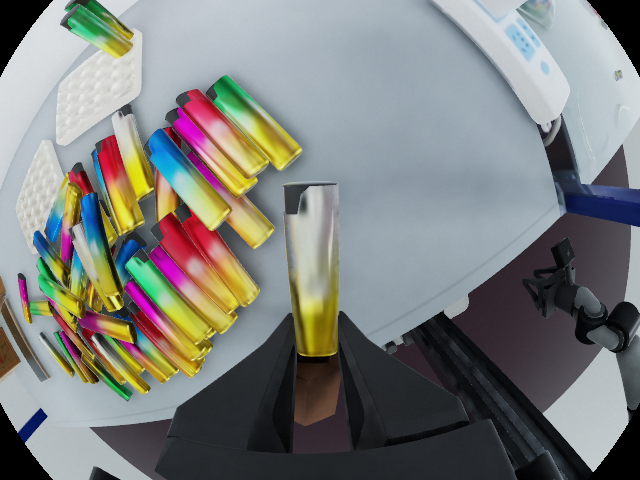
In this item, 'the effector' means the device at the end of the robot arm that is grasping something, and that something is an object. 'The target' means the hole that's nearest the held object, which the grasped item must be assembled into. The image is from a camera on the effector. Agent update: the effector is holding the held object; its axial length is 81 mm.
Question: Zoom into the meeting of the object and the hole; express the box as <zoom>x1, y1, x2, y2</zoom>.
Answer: <zoom>220, 190, 410, 380</zoom>
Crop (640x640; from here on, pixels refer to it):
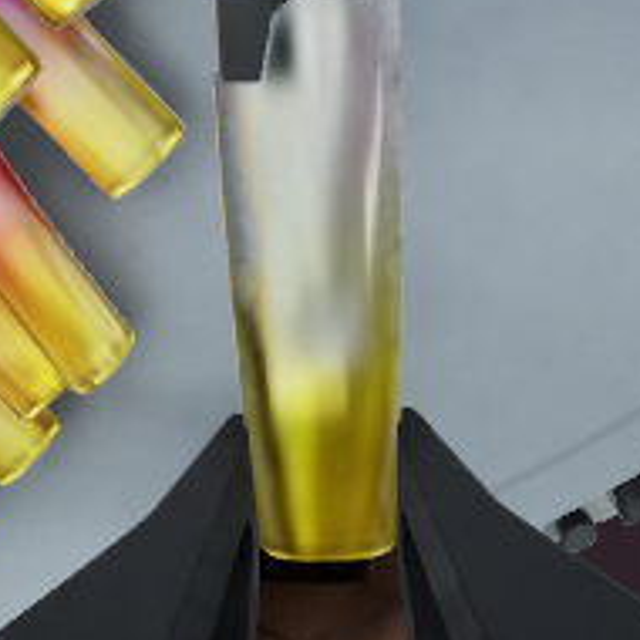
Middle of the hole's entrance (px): [297, 558]
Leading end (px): [328, 541]
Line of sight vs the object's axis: 46°
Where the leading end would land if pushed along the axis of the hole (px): [327, 558]
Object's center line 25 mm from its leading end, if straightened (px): [340, 395]

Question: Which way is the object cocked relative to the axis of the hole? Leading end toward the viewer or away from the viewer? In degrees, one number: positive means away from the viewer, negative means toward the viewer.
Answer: +8

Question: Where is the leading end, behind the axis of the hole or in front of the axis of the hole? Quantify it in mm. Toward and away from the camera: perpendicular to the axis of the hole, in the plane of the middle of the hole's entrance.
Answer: Behind, 0.4 mm

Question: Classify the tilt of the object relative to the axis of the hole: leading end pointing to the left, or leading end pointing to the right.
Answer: Right
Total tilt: 9°
